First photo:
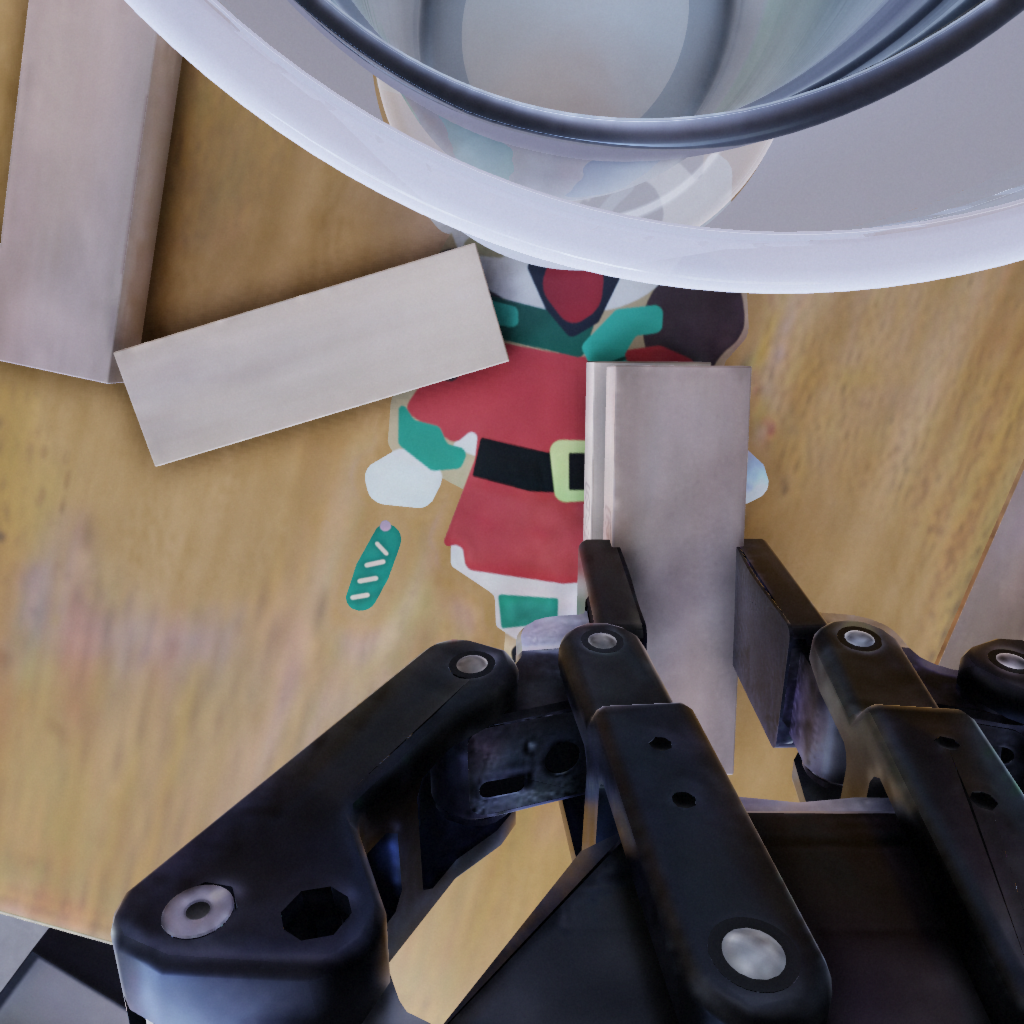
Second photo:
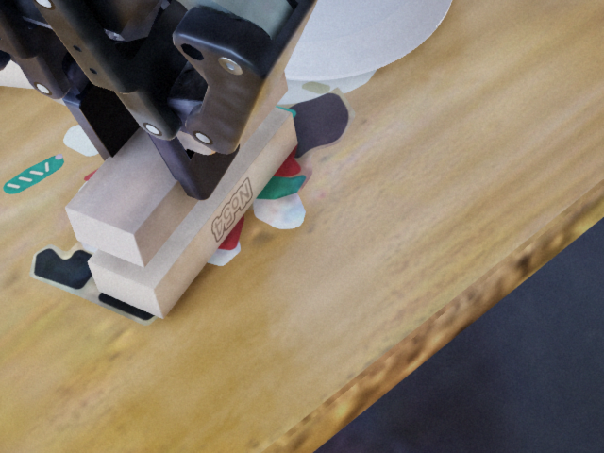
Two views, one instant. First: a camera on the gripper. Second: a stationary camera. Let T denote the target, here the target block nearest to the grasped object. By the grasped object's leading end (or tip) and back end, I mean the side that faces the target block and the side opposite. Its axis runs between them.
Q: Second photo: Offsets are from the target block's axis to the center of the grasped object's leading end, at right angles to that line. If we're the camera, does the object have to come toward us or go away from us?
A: away from us

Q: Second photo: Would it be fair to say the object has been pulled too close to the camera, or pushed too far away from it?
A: pulled

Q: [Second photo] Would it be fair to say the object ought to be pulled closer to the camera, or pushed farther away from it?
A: pushed
